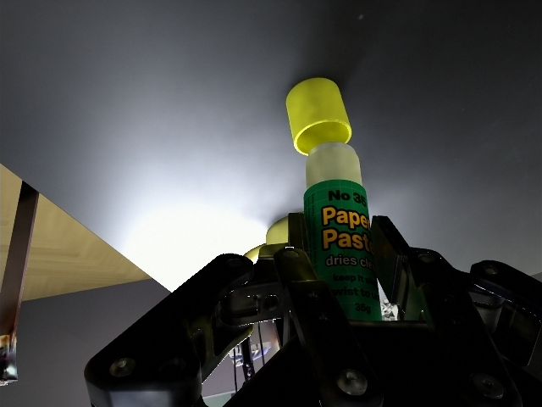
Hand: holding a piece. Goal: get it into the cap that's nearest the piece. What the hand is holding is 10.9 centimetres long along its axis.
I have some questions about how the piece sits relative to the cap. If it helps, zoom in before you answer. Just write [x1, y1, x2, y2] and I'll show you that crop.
[210, 30, 540, 360]
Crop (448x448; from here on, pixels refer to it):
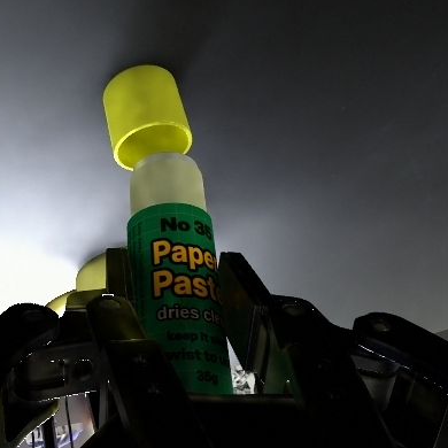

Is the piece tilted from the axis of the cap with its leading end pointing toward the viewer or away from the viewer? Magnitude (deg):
6 deg away

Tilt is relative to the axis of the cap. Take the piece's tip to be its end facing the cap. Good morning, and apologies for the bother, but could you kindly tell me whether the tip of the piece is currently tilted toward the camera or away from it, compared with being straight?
Away

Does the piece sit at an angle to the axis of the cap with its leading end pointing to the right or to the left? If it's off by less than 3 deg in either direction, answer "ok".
Right

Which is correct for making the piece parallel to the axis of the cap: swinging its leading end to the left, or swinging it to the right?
Left

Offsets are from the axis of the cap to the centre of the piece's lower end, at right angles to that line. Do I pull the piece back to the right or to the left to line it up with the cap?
left

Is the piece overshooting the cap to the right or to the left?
right

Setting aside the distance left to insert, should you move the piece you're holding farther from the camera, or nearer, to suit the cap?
Nearer

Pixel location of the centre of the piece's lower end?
[164, 171]

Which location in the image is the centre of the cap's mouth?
[153, 148]

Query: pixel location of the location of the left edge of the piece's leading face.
[132, 176]

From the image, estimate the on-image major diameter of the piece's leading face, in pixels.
66

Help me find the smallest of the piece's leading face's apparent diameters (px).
40

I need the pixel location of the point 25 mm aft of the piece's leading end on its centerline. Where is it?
[168, 227]

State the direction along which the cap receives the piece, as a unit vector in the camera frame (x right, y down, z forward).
[-0.14, -0.88, 0.45]

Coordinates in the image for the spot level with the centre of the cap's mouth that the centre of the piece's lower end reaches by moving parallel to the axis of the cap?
[159, 151]
